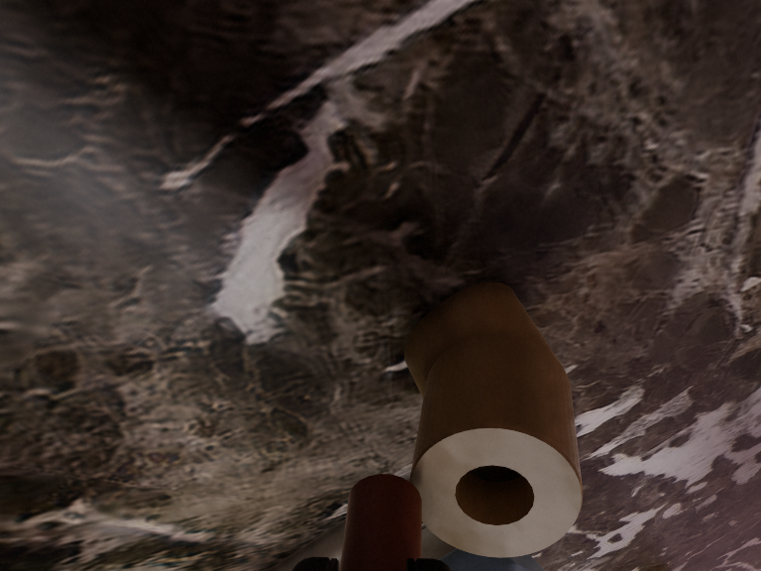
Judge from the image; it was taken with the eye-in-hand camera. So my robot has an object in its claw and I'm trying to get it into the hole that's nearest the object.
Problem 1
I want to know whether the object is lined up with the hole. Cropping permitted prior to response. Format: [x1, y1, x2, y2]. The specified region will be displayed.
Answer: [200, 151, 620, 571]
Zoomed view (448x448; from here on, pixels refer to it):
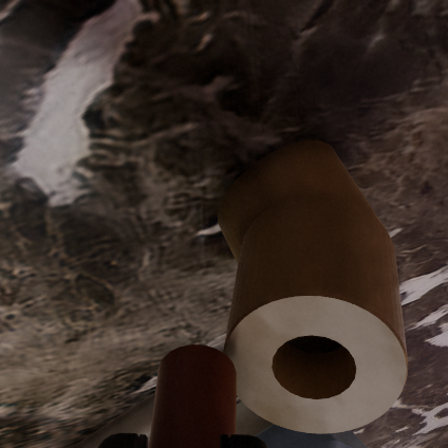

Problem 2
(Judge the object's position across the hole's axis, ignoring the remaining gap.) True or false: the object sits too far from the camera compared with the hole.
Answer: True

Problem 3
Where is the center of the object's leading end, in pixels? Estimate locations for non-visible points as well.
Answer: (197, 368)

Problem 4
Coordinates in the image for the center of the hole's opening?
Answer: (313, 368)

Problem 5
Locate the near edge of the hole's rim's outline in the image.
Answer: (319, 335)

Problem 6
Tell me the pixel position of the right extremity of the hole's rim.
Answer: (356, 374)

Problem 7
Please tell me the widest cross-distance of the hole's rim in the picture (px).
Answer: 84

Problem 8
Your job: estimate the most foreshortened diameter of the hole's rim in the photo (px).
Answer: 63

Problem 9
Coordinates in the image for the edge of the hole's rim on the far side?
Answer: (308, 398)

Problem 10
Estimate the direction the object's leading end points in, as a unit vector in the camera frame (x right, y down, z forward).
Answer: [0.05, -0.48, 0.88]

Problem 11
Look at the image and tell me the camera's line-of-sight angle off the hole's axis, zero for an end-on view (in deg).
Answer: 43

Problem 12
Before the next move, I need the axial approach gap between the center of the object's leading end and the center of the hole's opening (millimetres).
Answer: 3

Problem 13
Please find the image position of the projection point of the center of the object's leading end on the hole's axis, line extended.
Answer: (313, 380)

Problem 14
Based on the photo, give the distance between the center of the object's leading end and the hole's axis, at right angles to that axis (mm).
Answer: 18
